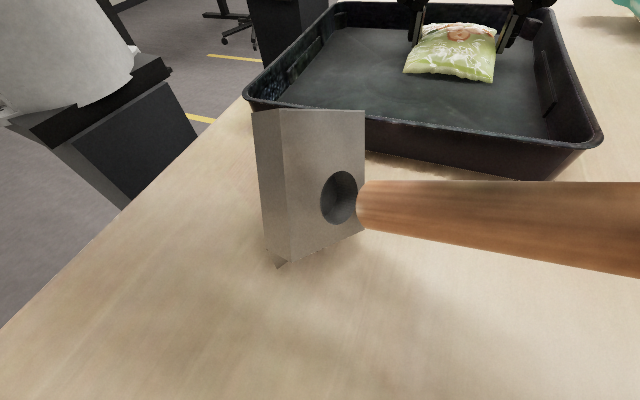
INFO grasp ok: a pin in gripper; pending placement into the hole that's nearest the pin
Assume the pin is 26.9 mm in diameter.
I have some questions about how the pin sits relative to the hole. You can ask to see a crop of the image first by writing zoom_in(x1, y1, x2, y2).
zoom_in(250, 80, 570, 400)
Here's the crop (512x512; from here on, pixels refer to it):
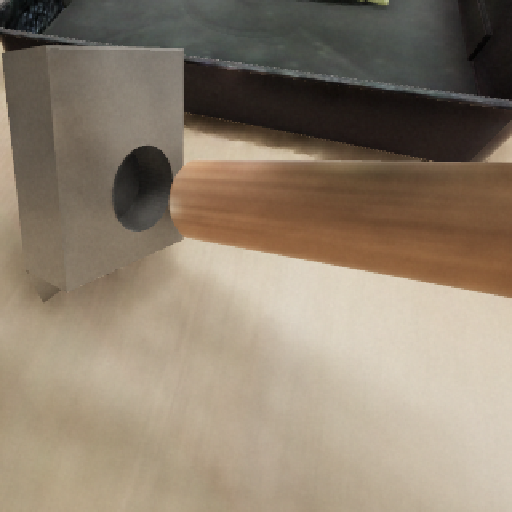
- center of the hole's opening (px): [144, 189]
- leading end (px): [191, 198]
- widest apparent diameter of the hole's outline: 88 px
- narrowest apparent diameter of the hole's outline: 58 px
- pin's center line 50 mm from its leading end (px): [353, 214]
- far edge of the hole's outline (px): [171, 194]
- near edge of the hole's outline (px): [113, 182]
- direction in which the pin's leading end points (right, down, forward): [-0.67, -0.07, 0.74]
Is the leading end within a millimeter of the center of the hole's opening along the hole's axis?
no
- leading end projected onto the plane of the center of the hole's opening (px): [160, 192]
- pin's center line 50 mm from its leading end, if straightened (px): [352, 233]
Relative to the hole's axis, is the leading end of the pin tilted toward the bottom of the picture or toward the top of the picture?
down
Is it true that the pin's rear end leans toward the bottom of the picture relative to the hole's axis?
no
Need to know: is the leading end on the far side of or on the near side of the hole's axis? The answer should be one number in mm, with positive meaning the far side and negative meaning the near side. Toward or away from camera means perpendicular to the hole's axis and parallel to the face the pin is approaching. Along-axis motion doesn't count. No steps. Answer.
9
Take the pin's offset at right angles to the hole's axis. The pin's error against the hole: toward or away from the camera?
Away
